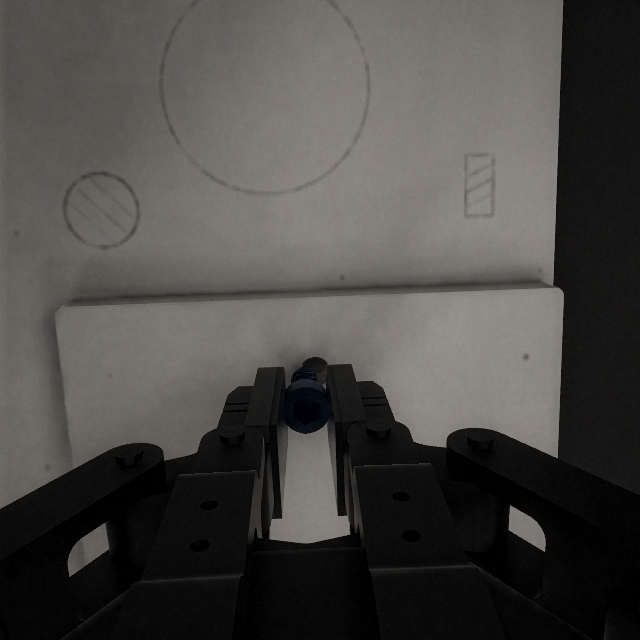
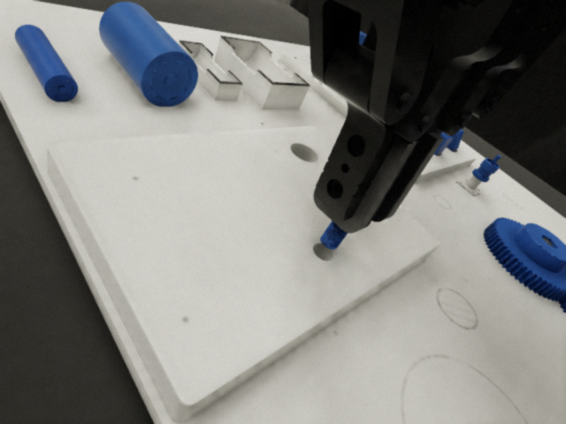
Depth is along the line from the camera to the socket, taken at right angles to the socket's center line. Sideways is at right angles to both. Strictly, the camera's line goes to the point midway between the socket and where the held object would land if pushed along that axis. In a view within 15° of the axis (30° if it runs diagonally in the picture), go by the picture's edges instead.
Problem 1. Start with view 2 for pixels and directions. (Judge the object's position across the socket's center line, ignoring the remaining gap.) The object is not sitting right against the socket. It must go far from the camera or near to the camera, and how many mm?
Near to the camera, by 3.6 mm.
